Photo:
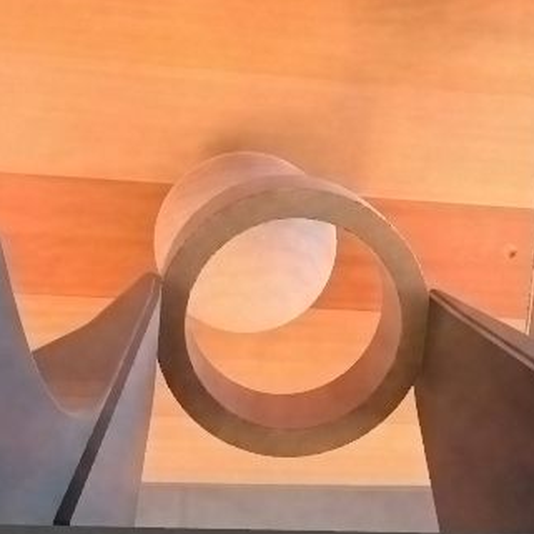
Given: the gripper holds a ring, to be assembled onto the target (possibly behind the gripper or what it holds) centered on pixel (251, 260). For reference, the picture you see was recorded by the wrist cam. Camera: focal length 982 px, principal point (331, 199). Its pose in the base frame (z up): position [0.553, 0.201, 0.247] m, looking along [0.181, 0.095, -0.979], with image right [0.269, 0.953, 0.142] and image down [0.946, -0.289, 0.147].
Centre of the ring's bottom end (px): (285, 299)
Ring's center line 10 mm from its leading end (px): (291, 315)
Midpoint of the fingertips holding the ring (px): (284, 301)
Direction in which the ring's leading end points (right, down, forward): [-0.13, -0.15, 0.98]
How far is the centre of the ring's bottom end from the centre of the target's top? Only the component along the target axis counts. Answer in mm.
Hard to tell from nearly end-on: probably 28 to 49 mm. A side view would help.
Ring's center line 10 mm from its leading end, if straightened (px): (292, 315)
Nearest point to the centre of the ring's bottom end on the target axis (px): (268, 315)
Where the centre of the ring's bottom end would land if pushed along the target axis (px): (265, 247)
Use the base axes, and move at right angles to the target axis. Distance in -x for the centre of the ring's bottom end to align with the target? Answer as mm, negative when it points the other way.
-2
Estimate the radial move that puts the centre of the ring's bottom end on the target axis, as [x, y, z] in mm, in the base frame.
[1.7, -3.5, 0.0]
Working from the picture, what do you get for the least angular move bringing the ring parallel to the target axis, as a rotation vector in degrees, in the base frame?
[-1, 0, 0]
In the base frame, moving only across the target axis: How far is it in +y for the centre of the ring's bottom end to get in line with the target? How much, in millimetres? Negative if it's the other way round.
-3
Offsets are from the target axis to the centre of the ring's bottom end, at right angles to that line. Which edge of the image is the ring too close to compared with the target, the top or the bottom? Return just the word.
top
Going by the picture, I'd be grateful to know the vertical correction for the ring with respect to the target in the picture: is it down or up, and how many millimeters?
Down, 3 mm
